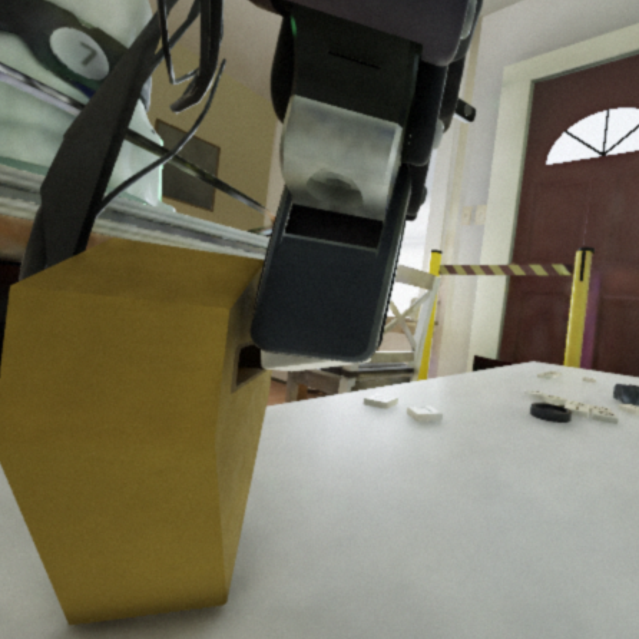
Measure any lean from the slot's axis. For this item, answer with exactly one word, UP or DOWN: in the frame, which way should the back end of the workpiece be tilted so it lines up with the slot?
DOWN
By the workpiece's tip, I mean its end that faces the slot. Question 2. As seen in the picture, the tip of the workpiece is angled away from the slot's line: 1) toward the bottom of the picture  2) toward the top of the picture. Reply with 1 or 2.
1
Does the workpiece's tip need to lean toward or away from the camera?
It needs to lean toward the camera.
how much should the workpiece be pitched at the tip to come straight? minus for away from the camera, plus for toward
+8°
